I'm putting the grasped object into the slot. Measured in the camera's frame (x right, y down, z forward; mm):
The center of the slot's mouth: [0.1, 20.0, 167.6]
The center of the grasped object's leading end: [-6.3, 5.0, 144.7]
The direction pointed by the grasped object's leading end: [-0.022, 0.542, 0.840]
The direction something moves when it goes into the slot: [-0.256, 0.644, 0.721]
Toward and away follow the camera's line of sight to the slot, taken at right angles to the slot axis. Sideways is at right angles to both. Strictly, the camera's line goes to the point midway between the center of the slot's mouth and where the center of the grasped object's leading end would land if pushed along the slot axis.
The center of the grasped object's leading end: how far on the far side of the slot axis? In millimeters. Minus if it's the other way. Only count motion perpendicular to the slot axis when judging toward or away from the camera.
-7.7
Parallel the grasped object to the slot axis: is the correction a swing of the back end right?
Yes
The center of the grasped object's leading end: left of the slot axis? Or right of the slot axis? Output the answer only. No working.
Left
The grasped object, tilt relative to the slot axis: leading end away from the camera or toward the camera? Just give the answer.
Away
